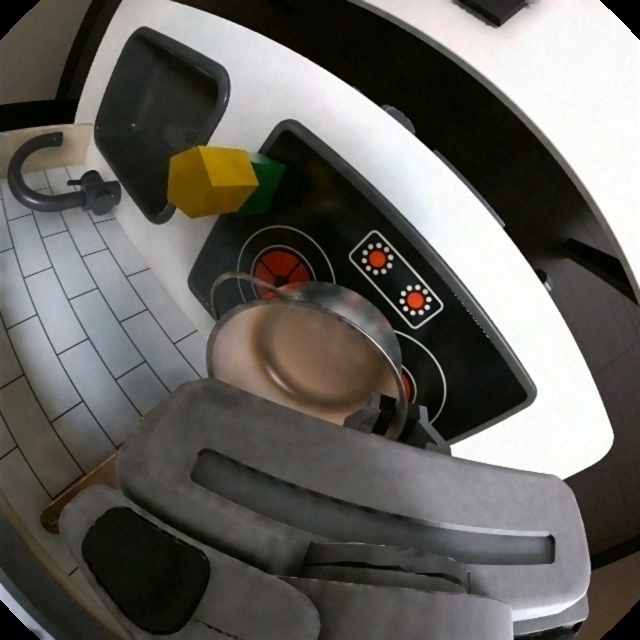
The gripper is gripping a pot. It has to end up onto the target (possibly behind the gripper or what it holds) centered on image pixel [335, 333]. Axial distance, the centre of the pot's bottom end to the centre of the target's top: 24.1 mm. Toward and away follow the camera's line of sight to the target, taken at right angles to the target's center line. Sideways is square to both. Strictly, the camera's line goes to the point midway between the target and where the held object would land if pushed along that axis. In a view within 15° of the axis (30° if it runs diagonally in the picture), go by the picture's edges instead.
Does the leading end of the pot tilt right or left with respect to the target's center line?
Left
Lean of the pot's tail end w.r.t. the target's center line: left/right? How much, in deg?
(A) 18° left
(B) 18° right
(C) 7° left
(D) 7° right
D
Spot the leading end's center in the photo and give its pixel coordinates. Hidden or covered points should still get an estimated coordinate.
[324, 350]
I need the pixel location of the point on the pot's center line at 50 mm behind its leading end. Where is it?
[297, 397]
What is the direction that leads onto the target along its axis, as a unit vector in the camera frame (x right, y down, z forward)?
[0.43, -0.38, 0.82]
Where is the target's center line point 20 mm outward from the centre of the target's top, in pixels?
[324, 345]
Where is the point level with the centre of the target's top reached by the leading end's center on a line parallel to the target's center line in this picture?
[337, 335]
